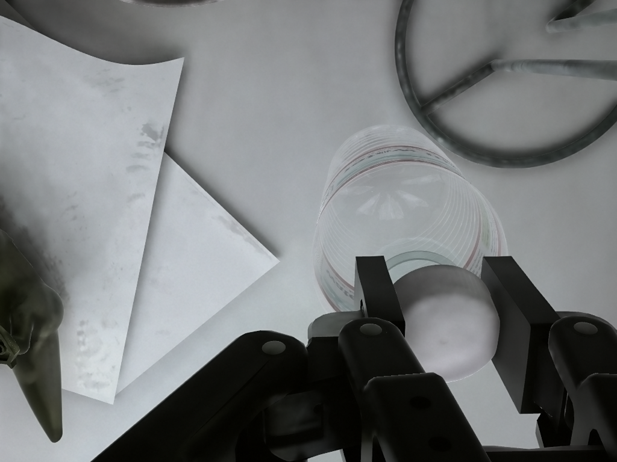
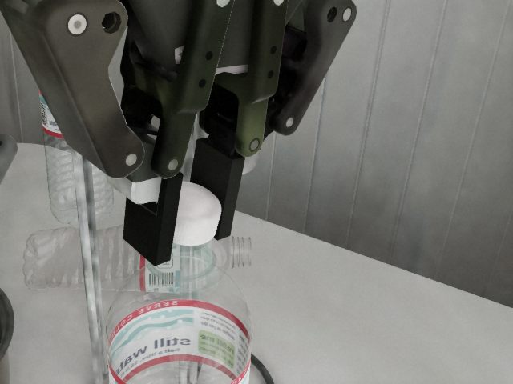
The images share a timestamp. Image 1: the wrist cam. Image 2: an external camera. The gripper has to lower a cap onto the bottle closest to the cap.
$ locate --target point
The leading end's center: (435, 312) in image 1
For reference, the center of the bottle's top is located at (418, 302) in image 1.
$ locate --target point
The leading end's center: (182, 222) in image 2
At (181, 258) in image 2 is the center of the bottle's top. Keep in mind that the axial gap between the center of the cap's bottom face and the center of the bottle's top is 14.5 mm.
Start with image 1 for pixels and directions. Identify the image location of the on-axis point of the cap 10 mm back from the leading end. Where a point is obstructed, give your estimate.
(443, 337)

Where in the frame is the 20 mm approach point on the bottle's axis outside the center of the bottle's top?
(426, 332)

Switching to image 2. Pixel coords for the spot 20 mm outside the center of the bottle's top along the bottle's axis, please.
(182, 215)

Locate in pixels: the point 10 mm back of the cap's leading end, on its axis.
(188, 202)

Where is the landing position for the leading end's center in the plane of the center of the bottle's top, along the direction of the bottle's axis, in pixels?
(182, 252)

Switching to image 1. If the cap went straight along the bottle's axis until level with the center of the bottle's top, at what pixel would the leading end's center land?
(429, 291)

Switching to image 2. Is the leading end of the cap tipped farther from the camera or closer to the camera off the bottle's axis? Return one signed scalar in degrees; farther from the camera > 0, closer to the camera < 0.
8

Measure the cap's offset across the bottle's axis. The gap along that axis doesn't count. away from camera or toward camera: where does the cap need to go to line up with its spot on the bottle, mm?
toward camera, 4.1 mm

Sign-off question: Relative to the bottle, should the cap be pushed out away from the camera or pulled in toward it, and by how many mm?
In toward the camera, 4.1 mm

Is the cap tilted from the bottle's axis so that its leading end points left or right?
Left

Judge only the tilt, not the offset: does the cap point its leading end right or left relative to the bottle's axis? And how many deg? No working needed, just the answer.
Left, 11°
